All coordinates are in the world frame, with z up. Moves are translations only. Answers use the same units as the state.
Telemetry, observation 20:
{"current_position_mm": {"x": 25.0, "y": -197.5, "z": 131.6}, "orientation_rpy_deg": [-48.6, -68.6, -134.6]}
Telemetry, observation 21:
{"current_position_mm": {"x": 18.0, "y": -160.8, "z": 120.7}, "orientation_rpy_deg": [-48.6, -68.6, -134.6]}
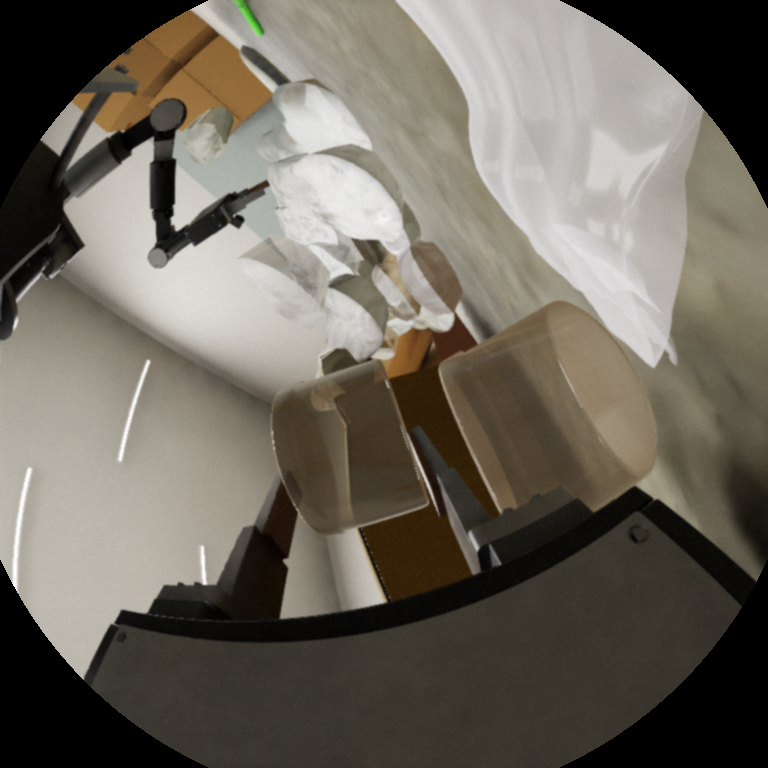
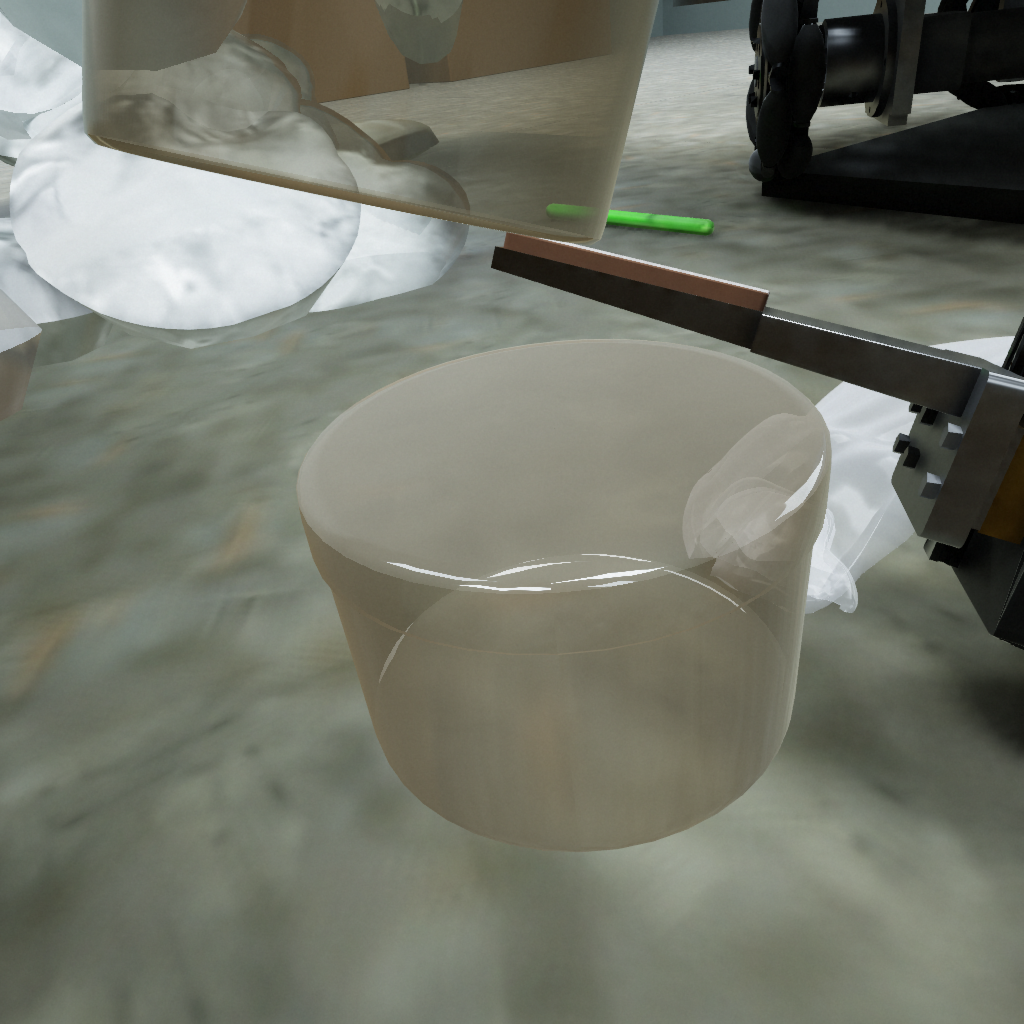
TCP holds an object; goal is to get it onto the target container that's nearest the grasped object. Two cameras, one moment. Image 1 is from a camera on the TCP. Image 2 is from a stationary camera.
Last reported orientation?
[-48.6, -68.6, -134.6]
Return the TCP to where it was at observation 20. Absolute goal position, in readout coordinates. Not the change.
{"x": 25.0, "y": -197.5, "z": 131.6}
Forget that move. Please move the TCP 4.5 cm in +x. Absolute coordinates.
{"x": 63.0, "y": -160.8, "z": 120.7}
